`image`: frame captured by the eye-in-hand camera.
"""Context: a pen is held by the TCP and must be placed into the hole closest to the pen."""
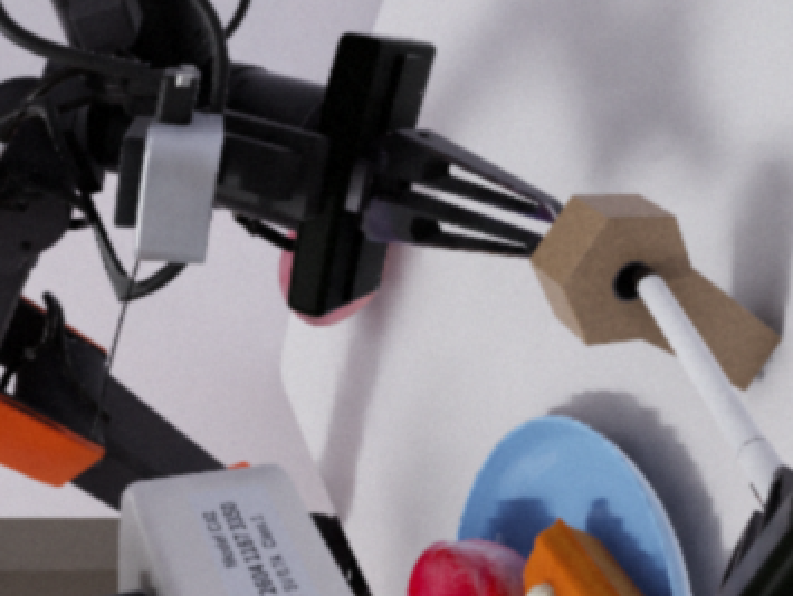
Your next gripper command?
Swing the pen's tail end 12° up in the image and 7° farther from the camera, pivoting on its leading end. Shift the pen 4.3 mm down in the image. Then push it straight in.

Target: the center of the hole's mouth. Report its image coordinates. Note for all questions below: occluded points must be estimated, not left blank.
[631, 281]

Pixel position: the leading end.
[642, 272]

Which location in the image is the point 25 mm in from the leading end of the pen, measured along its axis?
[667, 312]

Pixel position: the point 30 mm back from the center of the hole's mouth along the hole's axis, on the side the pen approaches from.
[682, 319]

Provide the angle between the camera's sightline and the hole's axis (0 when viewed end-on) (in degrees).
40

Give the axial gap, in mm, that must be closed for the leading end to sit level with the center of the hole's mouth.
0.4 mm

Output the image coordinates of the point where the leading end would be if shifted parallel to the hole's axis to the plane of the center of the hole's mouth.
[641, 272]
